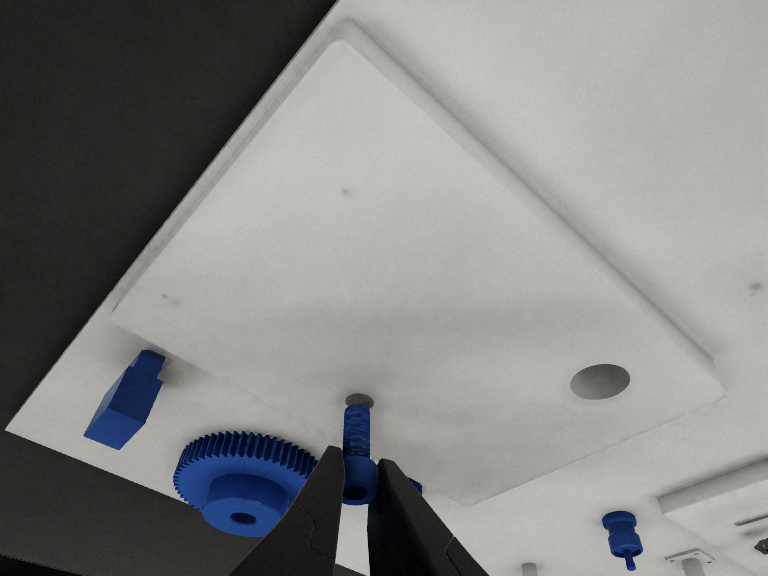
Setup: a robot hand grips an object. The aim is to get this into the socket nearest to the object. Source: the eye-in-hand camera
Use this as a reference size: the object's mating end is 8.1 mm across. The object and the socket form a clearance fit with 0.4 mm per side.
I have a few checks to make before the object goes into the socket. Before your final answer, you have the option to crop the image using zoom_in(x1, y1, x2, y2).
zoom_in(290, 380, 440, 530)
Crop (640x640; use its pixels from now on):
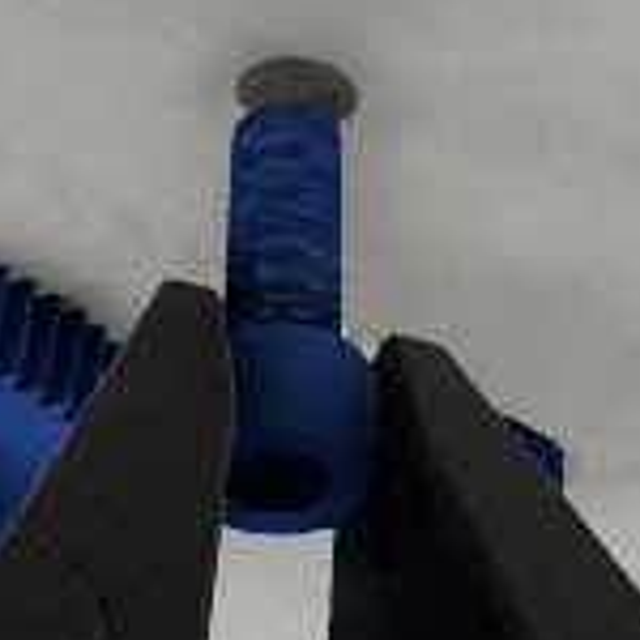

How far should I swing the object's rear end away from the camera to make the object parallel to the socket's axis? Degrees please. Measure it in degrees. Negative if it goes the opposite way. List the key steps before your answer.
Leading end at [286, 137]
20 mm back along its center line: [280, 373]
If it were straight, that would be at [259, 385]
The difference has a component of 13.0 px toward the camera
At about 7.65 px/mm, that's 13.0 / 7.65 = 1.7 mm
Its rear end leans asin(1.7 / 20) = 5° that way, so its leading end points away from the camera
=> 5

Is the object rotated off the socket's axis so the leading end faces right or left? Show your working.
Leading end at [286, 137]
20 mm back along its center line: [280, 373]
If it were straight, that would be at [259, 385]
The difference has a component of 18.8 px right
At about 14.87 px/mm, that's 18.8 / 14.87 = 1.3 mm
Its rear end leans asin(1.3 / 20) = 4° that way, so its leading end points left
=> Left
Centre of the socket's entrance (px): [297, 95]
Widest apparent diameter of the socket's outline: 120 px
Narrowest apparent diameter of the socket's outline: 71 px
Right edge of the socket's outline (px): [357, 102]
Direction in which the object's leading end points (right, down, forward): [-0.02, -0.61, 0.79]
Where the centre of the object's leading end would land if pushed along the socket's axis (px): [291, 96]
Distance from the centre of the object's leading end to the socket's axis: 0.5 mm
